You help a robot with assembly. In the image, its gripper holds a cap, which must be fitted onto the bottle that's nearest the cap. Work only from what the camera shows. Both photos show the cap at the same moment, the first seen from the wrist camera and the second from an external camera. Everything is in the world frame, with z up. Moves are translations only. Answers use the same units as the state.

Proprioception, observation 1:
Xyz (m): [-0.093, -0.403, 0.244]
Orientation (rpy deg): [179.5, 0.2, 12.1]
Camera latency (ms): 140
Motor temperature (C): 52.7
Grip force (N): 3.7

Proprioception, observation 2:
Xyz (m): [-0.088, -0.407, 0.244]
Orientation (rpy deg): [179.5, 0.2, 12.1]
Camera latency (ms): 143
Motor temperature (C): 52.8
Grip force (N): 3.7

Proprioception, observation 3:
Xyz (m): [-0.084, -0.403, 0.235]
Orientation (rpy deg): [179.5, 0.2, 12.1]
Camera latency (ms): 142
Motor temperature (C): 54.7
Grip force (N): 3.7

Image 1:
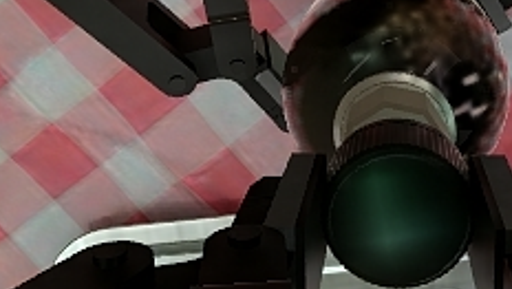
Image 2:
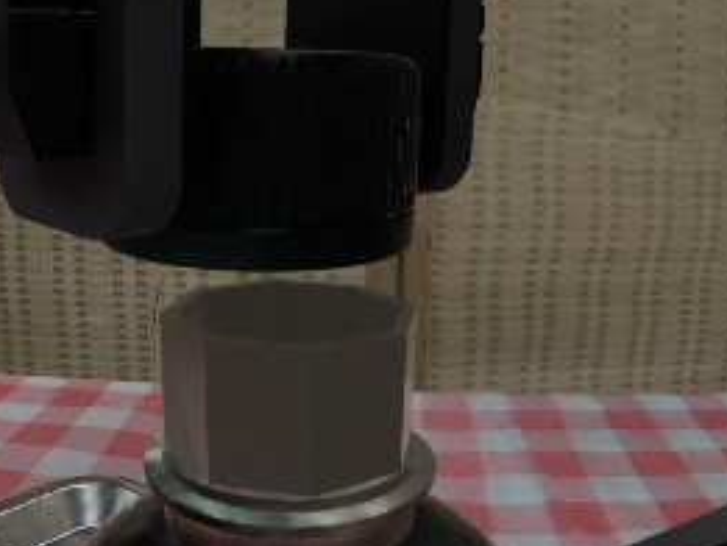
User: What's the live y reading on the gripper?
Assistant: -0.403 m
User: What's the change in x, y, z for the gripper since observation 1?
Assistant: [0.009, 0.000, -0.009]
